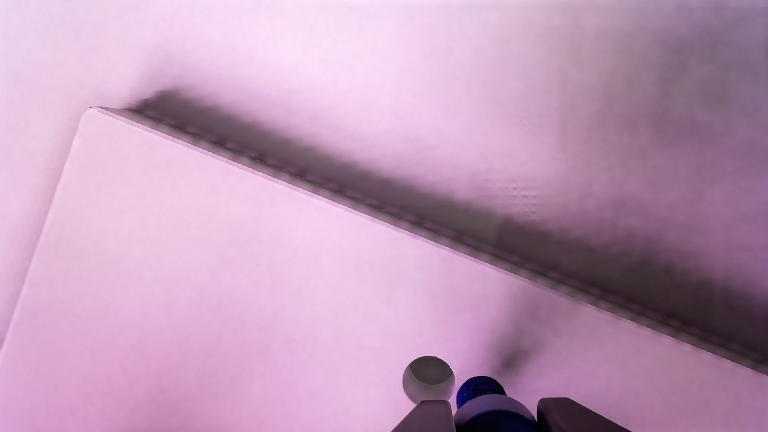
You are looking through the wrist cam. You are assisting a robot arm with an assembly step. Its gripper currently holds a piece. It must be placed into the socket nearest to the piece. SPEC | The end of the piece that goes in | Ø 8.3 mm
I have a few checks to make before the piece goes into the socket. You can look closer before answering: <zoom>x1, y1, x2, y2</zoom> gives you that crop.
<zoom>330, 152, 610, 432</zoom>
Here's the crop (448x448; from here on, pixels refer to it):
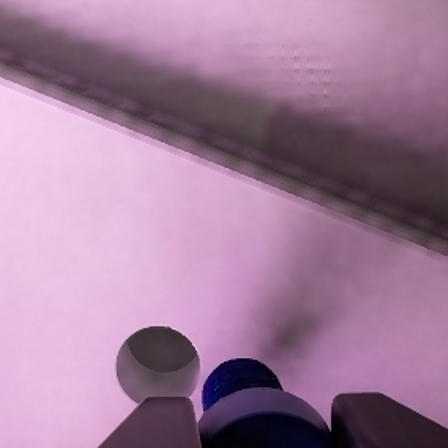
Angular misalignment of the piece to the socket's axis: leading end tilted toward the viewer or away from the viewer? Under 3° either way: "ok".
ok
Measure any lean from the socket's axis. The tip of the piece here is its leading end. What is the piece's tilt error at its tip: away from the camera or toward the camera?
The tip is off by 2° away from the camera.
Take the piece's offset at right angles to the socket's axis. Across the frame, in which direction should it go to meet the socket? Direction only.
left
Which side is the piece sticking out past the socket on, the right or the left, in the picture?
right
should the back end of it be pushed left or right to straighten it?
left
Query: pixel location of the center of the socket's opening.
[158, 367]
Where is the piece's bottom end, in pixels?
[241, 396]
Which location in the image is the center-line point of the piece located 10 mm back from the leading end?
[249, 424]
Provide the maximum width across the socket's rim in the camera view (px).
84
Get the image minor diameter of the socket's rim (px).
81
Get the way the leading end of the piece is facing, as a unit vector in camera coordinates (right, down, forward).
[0.05, -0.03, 1.00]
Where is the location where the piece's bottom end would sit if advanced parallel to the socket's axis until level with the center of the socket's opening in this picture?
[240, 377]
